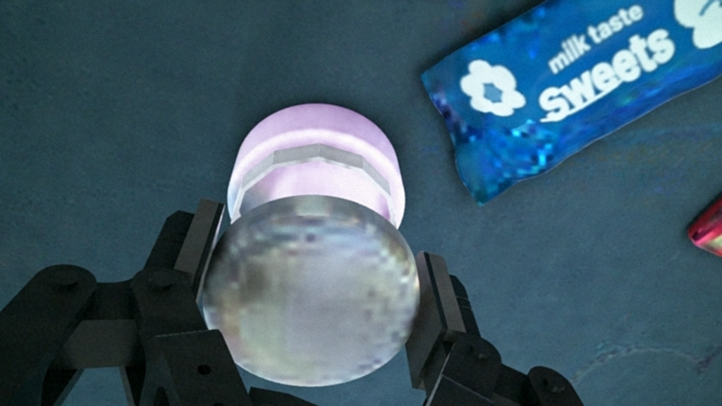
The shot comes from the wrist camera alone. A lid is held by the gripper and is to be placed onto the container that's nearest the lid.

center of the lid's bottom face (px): (312, 286)
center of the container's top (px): (314, 227)
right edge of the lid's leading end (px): (417, 288)
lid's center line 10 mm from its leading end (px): (312, 308)
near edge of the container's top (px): (316, 157)
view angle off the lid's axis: 38°
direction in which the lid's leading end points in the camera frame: [-0.05, -0.50, 0.87]
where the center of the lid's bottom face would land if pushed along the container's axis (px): (315, 220)
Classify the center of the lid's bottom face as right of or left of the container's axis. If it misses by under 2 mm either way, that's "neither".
neither
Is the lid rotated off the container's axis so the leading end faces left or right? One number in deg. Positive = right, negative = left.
0
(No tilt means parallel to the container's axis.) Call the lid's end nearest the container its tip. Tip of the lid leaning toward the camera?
No
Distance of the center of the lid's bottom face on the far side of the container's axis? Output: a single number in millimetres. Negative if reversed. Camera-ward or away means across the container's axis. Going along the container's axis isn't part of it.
-3.0
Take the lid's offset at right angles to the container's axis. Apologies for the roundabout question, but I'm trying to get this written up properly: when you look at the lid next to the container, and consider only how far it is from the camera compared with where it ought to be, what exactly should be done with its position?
Move it farther from the camera
